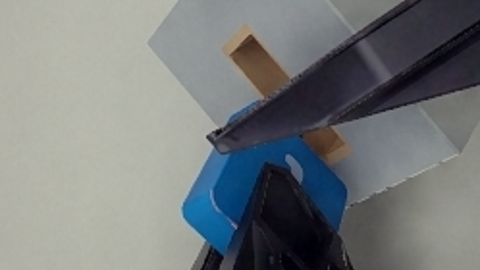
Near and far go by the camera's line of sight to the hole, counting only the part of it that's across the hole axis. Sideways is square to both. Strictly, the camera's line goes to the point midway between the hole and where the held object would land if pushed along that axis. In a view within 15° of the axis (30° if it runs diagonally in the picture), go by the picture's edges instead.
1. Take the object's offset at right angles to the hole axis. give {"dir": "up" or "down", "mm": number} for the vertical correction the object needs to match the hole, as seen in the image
{"dir": "up", "mm": 10}
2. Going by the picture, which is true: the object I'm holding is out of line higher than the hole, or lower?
lower
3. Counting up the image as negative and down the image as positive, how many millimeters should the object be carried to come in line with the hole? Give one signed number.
-10 mm
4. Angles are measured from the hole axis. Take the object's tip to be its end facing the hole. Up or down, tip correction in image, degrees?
Down 15°
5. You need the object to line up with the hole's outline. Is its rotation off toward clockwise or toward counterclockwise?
It's off toward clockwise.
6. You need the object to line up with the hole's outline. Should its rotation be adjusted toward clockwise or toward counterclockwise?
It should be adjusted toward counterclockwise.
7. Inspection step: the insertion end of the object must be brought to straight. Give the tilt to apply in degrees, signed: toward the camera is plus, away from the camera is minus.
5°
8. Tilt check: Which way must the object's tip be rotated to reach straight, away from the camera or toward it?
The tip must be rotated 5° toward the camera.
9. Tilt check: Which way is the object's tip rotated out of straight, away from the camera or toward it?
The tip is rotated 5° away from the camera.
